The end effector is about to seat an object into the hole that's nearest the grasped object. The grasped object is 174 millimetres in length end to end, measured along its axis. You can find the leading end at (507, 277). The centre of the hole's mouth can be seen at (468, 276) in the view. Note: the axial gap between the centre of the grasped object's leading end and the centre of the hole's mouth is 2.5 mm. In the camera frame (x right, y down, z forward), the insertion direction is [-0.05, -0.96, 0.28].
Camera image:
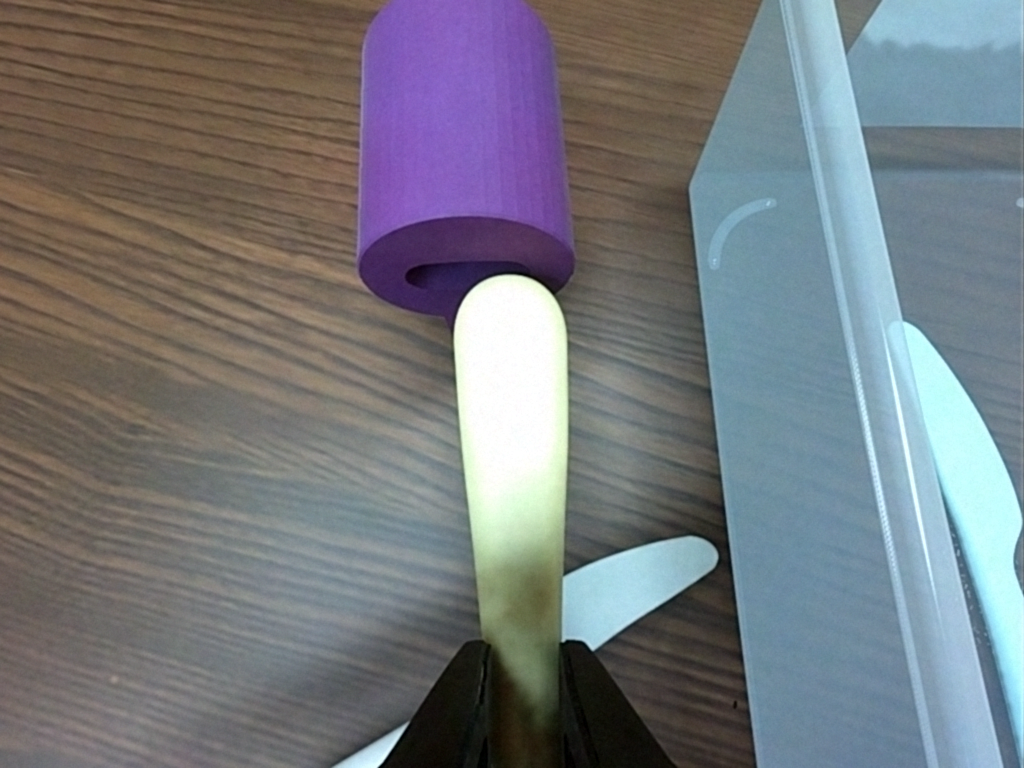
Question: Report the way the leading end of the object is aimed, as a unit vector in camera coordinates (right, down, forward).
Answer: [-0.05, -0.96, 0.29]
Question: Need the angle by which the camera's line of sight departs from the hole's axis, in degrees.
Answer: 63
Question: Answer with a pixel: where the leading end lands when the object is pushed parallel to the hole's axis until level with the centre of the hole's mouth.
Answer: (506, 266)
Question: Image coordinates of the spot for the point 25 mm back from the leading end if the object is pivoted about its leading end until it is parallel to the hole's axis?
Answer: (514, 393)
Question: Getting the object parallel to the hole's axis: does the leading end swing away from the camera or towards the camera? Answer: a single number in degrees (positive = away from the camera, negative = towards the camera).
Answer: -1
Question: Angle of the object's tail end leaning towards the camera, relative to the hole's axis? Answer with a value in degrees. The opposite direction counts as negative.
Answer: 1
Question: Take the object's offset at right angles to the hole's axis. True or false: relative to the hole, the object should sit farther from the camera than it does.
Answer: True
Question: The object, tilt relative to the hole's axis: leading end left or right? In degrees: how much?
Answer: 1° right
